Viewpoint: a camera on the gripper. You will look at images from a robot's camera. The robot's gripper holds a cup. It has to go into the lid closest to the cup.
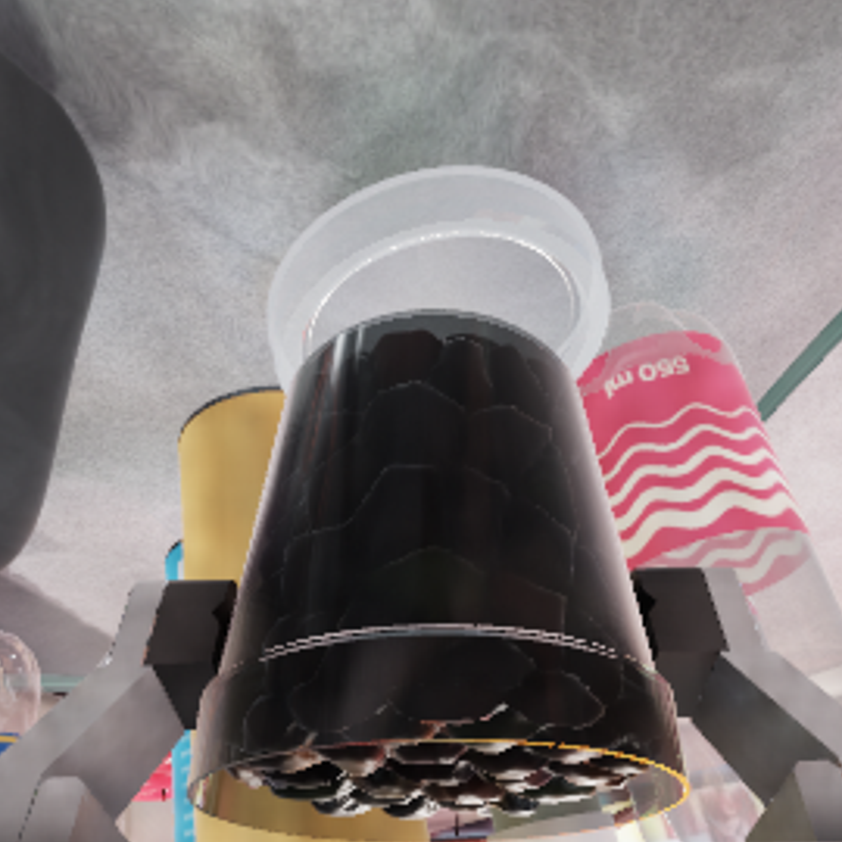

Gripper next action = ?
Tilt the cup's back end 9° right and 4° farther from the camera, pivoting on its leading end. Shift the cup 4.7 mm right and 14.8 mm farther from the camera. Then slide it straight in.

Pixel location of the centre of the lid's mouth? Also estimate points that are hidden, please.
(445, 355)

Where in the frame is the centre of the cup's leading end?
(432, 414)

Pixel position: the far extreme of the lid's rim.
(461, 435)

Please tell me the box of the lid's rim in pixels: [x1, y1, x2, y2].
[298, 237, 588, 440]

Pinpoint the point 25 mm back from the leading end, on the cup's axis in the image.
(434, 537)

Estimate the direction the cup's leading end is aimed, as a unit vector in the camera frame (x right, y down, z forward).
[-0.01, -0.88, 0.47]

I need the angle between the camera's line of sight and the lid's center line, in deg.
51

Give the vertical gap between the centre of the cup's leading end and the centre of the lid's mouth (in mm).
24.1

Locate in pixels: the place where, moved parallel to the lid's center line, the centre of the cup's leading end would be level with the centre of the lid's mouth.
(410, 311)
